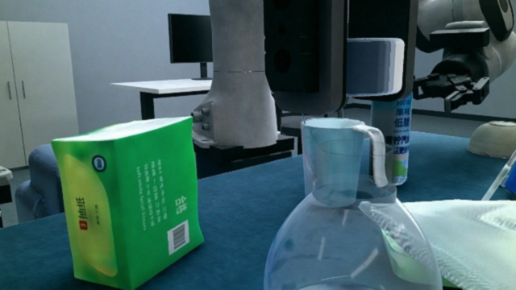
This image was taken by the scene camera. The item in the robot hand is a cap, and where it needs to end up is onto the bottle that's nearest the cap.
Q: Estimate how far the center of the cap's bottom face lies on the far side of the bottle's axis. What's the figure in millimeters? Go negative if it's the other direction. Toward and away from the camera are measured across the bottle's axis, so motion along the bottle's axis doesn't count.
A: 4.7
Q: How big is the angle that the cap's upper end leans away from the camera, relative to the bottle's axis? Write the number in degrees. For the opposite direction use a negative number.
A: 0
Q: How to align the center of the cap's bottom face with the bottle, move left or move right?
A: Right
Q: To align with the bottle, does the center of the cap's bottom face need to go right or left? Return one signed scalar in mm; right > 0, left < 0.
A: 2.2
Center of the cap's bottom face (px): (350, 91)
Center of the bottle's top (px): (355, 147)
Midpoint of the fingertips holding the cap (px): (346, 82)
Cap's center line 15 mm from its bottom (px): (352, 42)
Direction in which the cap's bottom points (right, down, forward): [0.01, 0.98, 0.22]
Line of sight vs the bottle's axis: 77°
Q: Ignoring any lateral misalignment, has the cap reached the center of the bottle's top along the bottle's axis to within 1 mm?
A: No
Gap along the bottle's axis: 16.8 mm
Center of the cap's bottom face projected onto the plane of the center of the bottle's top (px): (348, 143)
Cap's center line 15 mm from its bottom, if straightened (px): (352, 42)
